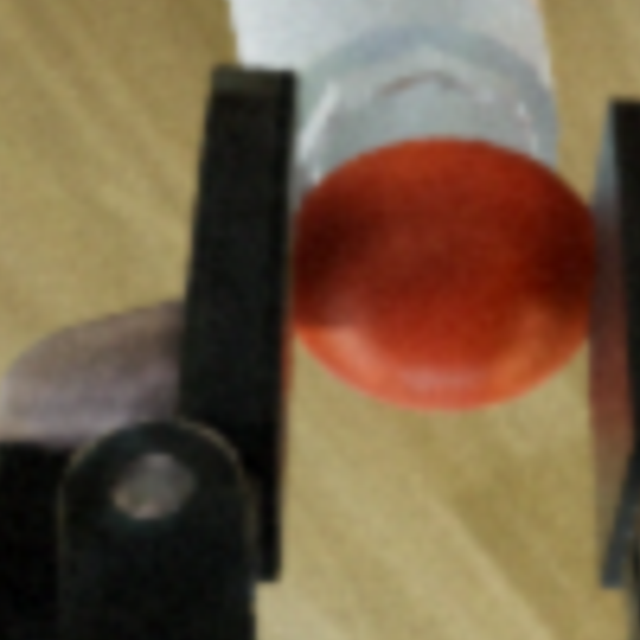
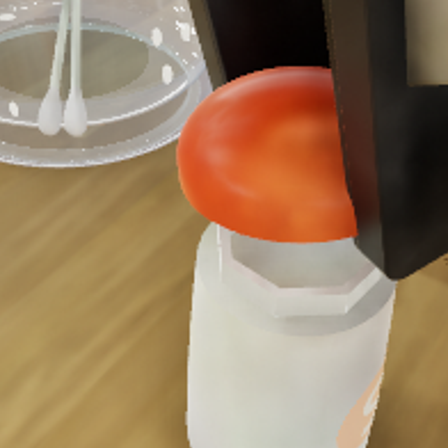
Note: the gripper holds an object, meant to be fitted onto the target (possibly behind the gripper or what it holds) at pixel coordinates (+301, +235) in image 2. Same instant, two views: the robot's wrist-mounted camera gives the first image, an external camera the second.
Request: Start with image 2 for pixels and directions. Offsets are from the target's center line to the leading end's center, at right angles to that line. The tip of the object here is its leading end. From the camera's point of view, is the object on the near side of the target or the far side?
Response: The near side.

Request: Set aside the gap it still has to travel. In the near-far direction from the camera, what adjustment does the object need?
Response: Move it farther from the camera.

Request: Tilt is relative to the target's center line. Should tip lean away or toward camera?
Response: away

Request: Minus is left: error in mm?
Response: -1.0 mm

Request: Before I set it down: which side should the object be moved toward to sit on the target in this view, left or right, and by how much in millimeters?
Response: Right, 1.0 millimeters

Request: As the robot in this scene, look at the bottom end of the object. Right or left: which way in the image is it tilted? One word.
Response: right
